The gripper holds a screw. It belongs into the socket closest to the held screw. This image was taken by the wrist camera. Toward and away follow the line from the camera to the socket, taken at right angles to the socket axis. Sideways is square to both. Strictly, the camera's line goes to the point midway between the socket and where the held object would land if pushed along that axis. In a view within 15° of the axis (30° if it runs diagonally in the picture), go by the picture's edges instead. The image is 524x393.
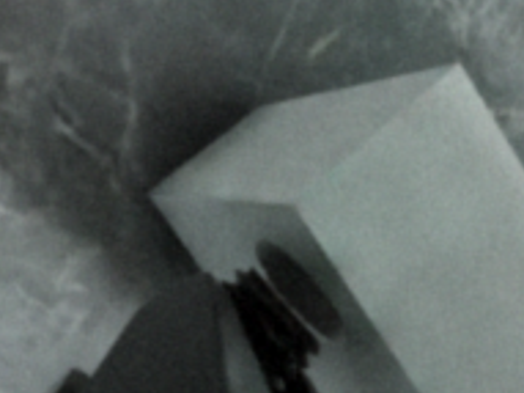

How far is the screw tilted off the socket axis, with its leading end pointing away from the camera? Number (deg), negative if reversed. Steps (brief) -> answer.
If it were straight, the screw would be seen about 76° from end-on
It's seen about 91° from end-on
Its tail end leans 91 - 76 = 15° farther from the camera, so its leading end points closer to the camera
Final answer: -15
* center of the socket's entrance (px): [298, 290]
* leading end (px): [287, 305]
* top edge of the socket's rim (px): [255, 242]
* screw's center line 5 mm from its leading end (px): [256, 333]
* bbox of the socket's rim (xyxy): [255, 239, 345, 342]
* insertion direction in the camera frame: [0.76, -0.58, 0.29]
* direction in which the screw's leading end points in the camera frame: [0.75, -0.66, 0.04]
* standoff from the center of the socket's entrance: 2.8 mm
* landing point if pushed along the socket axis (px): [304, 290]
